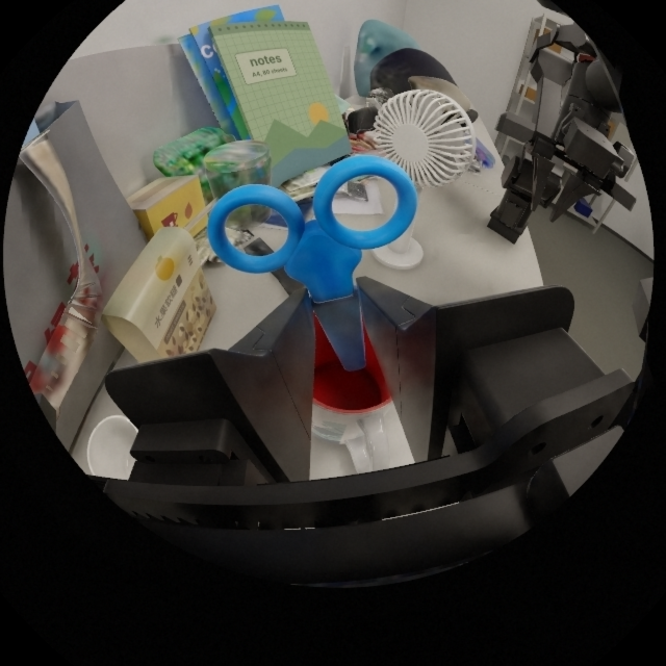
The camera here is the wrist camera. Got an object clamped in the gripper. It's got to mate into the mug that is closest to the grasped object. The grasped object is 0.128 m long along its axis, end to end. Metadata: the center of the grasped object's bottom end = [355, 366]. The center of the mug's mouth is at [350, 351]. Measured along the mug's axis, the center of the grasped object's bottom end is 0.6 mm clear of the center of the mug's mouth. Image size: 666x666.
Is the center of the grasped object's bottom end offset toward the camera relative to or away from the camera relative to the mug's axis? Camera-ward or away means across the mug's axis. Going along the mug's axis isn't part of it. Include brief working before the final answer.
Bottom at [355, 366], mug at [350, 351]
Gap along the axis ≈ 0.6 mm
Pushed straight in, it lands at [355, 367]
Its miss has a component of 14.3 px toward the camera
Scale that way ≈ 1.42 px/mm
Offset = 14.3 / 1.42 = 10.1 mm
Answer: Toward
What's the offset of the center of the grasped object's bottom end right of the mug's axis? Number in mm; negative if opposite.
+5.2
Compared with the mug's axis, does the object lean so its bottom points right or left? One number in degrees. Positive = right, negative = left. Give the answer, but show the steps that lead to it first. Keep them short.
Bottom at [355, 366]
50 mm back along its center line: [342, 323]
If it were straight, that would be at [368, 318]
The difference has a component of 24.0 px left
At about 2.18 px/mm, that's 24.0 / 2.18 = 11.0 mm
Its tail end leans asin(11.0 / 50) = 13° that way, so its bottom points right
Answer: +13
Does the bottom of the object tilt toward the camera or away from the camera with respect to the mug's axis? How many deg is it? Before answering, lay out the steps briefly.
Bottom at [355, 366]
50 mm back along its center line: [342, 323]
If it were straight, that would be at [368, 318]
The difference has a component of 8.7 px toward the camera
At about 1.77 px/mm, that's 8.7 / 1.77 = 4.9 mm
Its tail end leans asin(4.9 / 50) = 6° that way, so its bottom points away from the camera
Answer: 6 degrees away
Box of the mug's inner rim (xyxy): [289, 303, 410, 410]
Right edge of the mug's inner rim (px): [410, 365]
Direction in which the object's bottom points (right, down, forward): [0.19, 0.50, 0.85]
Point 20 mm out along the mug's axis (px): [354, 333]
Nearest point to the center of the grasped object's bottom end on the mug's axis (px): [350, 350]
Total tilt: 14 degrees
